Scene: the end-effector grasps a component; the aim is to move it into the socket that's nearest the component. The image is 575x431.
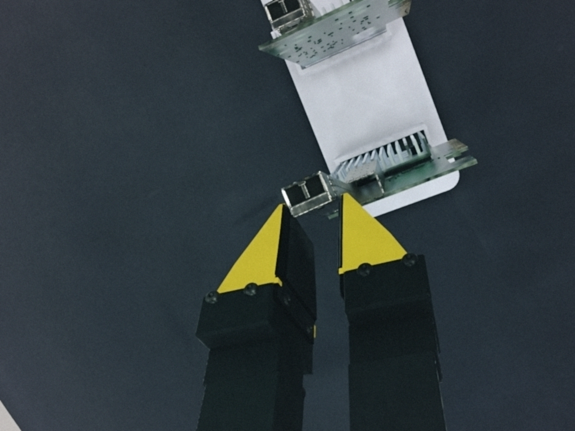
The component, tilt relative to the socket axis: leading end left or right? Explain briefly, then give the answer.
Leading end at [339, 201]
50 mm back along its center line: [310, 193]
If it were straight, that would be at [325, 230]
The difference has a component of 15.9 px left
At about 3.15 px/mm, that's 15.9 / 3.15 = 5.0 mm
Its tail end leans asin(5.0 / 50) = 6° that way, so its leading end points right
Final answer: right
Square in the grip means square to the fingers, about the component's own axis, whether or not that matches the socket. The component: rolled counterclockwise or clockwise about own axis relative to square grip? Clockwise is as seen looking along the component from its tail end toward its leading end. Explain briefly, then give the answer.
Across its leading end, its midline runs from [335, 191] to [343, 210]
Square in the fingers, that would run from [337, 191] to [341, 211]
So it's rolled about 11° counterclockwise
Final answer: counterclockwise
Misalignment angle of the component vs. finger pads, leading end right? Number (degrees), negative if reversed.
0
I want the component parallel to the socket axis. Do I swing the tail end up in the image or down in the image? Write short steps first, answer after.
Leading end at [339, 201]
50 mm back along its center line: [310, 193]
If it were straight, that would be at [325, 230]
The difference has a component of 35.6 px up in the image
At about 3.1 px/mm, that's 35.6 / 3.1 = 11.5 mm
Its tail end leans asin(11.5 / 50) = 13° that way, so its leading end points down in the image
Final answer: down
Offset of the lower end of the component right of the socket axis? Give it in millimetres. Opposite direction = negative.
-8.9
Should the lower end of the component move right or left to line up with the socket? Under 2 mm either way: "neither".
right
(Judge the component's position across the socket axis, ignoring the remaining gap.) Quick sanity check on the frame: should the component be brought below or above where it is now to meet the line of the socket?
Above
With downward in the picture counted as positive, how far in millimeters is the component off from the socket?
+4.2 mm
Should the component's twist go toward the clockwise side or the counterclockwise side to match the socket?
clockwise
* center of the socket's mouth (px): [362, 190]
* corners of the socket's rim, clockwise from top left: [342, 185], [374, 172], [383, 194], [351, 207]
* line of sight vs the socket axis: 10°
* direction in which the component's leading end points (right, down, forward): [0.28, 0.02, 0.96]
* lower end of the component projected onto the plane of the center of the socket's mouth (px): [340, 199]
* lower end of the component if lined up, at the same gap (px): [362, 191]
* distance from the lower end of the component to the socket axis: 9.9 mm
